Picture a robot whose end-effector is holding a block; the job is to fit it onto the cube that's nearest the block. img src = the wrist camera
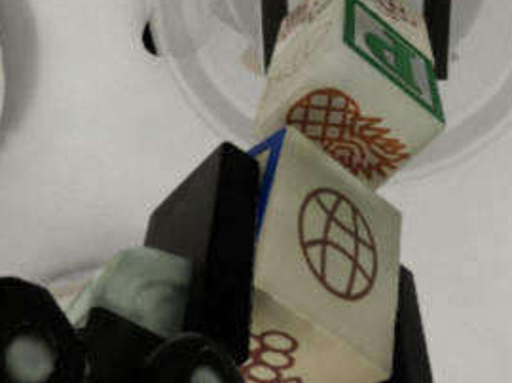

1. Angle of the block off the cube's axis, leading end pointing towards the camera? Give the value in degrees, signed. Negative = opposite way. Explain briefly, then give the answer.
Leading end at (292,200)
20 mm back along its center line: (270,301)
If it were straight, that would be at (280,283)
The difference has a component of 22.3 px further from the camera
At about 4.77 px/mm, that's 22.3 / 4.77 = 4.7 mm
Its back end leans asin(4.7 / 20) = 14° that way, so its leading end points nearer to the camera
Final answer: 14
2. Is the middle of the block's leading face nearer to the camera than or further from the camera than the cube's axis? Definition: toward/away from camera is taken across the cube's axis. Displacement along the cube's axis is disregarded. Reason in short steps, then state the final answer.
Leading end at (292,200), cube at (347,131)
Gap along the axis ≈ 17.0 mm
Pushed straight on, it lands at (300,147)
Its miss has a component of 20.8 px further from the camera
Scale that way ≈ 4.07 px/mm
Offset = 20.8 / 4.07 = 5.1 mm
Final answer: Further
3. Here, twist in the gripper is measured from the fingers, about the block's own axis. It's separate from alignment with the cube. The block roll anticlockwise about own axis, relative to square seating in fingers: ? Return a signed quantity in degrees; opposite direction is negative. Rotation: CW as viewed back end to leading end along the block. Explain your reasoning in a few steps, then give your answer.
Across its leading end, its midline runs from (234,156) to (347,241)
Square in the fingers, that would run from (231,158) to (349,240)
So it's rolled about 3° clockwise
Final answer: -3
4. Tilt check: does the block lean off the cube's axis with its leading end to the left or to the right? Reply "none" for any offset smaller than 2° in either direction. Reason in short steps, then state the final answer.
Leading end at (292,200)
20 mm back along its center line: (270,301)
If it were straight, that would be at (280,283)
The difference has a component of 9.4 px to the left
At about 6.22 px/mm, that's 9.4 / 6.22 = 1.5 mm
Its back end leans asin(1.5 / 20) = 4° that way, so its leading end points to the right
Final answer: Right
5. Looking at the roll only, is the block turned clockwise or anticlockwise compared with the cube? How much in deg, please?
5° clockwise
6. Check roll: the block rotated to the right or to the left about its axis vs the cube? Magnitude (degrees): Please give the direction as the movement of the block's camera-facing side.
5° right
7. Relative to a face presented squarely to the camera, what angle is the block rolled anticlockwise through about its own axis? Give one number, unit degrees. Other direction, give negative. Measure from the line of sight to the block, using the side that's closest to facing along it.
-35
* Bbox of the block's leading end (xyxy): [185, 120, 404, 266]
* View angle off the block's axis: 53°
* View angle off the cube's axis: 33°
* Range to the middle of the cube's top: 14.1 cm
